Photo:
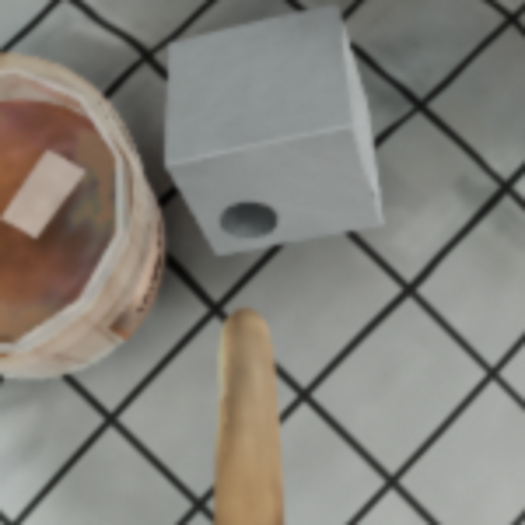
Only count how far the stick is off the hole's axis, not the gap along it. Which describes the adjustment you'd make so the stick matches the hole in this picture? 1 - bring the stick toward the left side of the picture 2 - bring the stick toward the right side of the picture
2
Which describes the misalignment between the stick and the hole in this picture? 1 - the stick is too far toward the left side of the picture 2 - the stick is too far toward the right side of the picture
1
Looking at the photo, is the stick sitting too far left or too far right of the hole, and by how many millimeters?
Too far left, 1.5 mm
